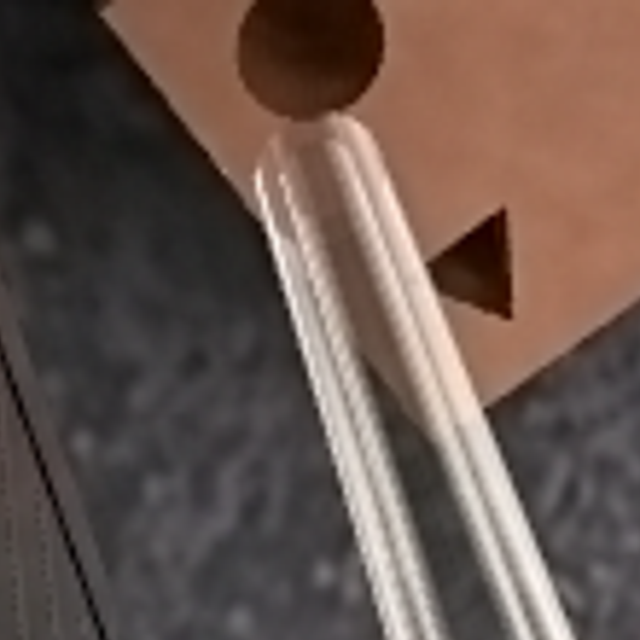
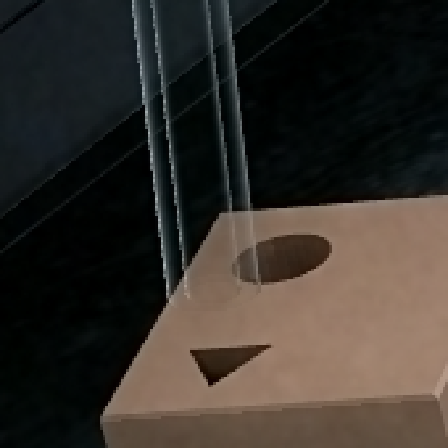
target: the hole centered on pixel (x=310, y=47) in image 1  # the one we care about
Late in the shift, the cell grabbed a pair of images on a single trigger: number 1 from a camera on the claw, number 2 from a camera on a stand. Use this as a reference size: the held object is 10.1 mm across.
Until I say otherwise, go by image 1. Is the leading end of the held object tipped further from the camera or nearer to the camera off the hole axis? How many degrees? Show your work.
If it were straight, the held object would be seen about 23° from end-on
It's seen about 16° from end-on
Its rear end leans 23 - 16 = 7° nearer to the camera, so its leading end points further from the camera
So: Further, 7°
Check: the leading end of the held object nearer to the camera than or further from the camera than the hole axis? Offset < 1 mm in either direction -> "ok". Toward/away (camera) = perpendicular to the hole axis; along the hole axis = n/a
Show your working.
Image 1: leading end at [319, 179], hole at [310, 47]
Image 2: leading end at [214, 292], hole at [281, 258]
Let g be the gap along the axis, d the offset away from image 1's camera, and s the offset to the right in image 1
s ≈ -0.7 mm
In image 1 it looks 9.6 mm out along the axis: 0.36 g + 0.93 d = 9.6
In image 2 it looks -1.8 mm out along the axis: 0.9 g - 0.28 d - 0.33 s = -1.8
Solving: g = 0.9 mm, d = 10.0 mm
So: Further
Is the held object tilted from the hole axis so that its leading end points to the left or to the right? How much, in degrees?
Left, 3°
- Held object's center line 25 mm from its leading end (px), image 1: [352, 274]
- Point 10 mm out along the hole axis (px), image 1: [317, 98]
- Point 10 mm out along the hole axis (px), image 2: [260, 178]
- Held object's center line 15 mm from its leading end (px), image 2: [199, 165]
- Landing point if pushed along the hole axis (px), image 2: [215, 299]
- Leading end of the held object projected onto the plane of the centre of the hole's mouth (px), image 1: [318, 174]
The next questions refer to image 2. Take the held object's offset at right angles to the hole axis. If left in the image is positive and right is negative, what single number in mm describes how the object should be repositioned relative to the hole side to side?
-8.1 mm
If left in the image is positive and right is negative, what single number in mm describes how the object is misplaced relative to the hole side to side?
+8.1 mm
